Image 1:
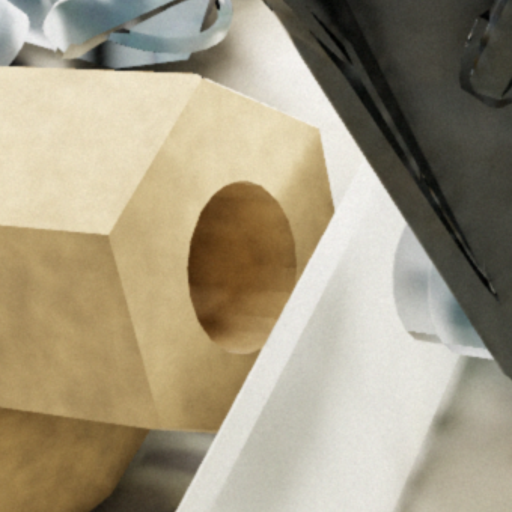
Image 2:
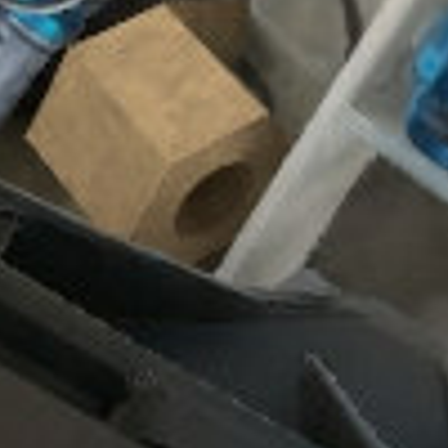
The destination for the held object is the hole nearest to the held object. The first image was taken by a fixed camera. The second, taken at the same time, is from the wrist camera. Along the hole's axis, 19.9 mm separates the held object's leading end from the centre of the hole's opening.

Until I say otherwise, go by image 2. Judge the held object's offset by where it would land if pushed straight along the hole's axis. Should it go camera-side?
No.
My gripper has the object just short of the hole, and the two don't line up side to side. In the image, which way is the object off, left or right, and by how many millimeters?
Left, 1.9 mm
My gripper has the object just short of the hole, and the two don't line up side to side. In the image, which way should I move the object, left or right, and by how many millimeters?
Right, 1.9 mm
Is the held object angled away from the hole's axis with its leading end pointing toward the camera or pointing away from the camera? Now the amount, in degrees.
2.1 deg toward
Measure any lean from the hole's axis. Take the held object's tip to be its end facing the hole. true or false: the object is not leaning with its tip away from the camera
true
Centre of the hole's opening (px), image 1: (245, 268)
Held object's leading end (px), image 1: (426, 271)
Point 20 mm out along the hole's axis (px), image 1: (442, 287)
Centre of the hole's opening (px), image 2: (213, 199)
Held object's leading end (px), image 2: (283, 296)
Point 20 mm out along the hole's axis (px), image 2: (296, 292)
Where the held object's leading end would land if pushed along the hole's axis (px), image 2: (200, 203)
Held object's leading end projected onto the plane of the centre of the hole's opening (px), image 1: (227, 253)
